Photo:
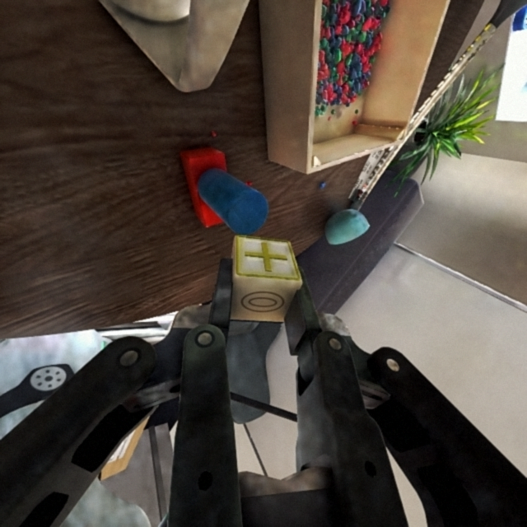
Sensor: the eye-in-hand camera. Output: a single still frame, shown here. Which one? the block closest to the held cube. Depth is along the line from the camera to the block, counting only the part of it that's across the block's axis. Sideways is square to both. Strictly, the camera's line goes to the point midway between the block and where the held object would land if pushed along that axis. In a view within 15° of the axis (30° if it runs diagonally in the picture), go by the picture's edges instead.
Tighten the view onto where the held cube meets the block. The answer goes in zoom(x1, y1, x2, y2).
zoom(160, 150, 350, 340)
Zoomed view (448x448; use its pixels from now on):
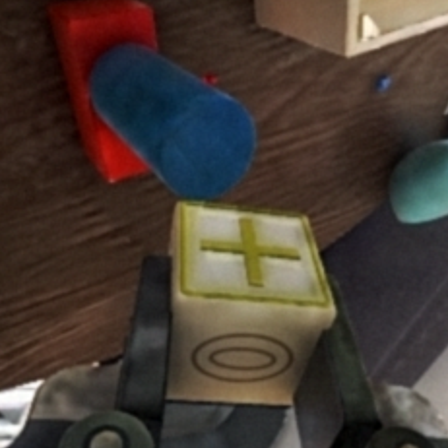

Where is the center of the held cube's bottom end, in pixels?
(231,257)

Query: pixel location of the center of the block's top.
(211,152)

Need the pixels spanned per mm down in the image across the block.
3.7

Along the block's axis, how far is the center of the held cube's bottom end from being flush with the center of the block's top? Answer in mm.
28.6 mm

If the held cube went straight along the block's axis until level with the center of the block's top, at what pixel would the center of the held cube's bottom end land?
(179,204)

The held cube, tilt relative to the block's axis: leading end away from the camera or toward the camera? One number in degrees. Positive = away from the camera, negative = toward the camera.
16

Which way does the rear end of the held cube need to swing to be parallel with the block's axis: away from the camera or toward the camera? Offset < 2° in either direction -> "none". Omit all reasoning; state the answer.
away

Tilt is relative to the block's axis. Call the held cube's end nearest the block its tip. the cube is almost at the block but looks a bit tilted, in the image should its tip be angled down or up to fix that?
its tip should be angled down.

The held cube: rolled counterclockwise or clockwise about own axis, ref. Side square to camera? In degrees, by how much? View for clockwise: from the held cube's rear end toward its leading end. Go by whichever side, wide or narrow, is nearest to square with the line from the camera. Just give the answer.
clockwise, 14°
